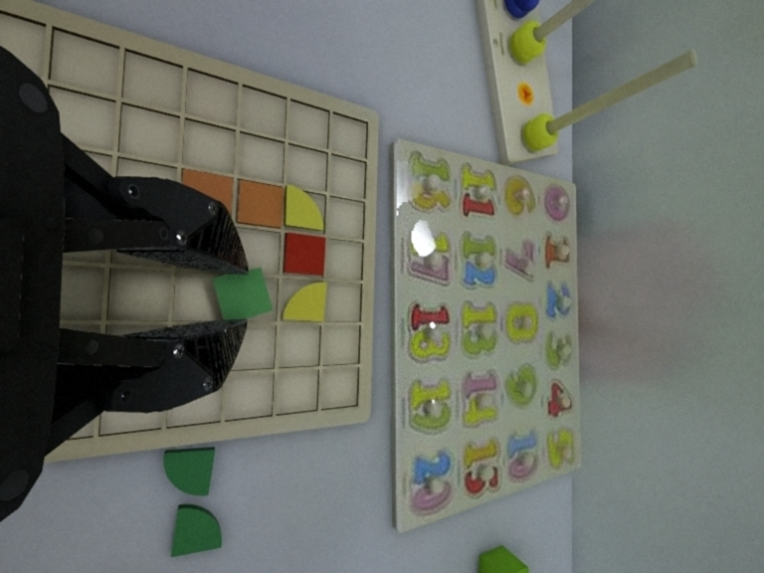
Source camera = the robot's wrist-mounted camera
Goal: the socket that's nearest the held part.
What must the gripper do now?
Swing the held part's rear end 6° left, pivoting on its leading end. Turn it 18° clockwise, as seen from its rear end. Shift the held part 8.8 mm right and 2.5 mm toward the bottom of the picture. Then push it straight in.
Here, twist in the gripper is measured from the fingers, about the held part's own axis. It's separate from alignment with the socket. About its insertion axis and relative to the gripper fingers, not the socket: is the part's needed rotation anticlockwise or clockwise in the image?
clockwise
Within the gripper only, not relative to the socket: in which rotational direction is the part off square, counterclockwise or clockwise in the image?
Counterclockwise
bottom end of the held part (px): [242, 295]
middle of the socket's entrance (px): [255, 299]
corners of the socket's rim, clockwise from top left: [232, 275], [279, 278], [276, 321], [229, 321]
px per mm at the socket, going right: 1.7
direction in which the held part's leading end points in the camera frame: [-0.55, 0.04, 0.83]
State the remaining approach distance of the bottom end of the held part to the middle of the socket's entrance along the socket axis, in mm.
Unclear from nearly end-on: roughly 2 to 26 mm. A side view would settle it.
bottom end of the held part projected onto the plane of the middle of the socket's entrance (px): [240, 295]
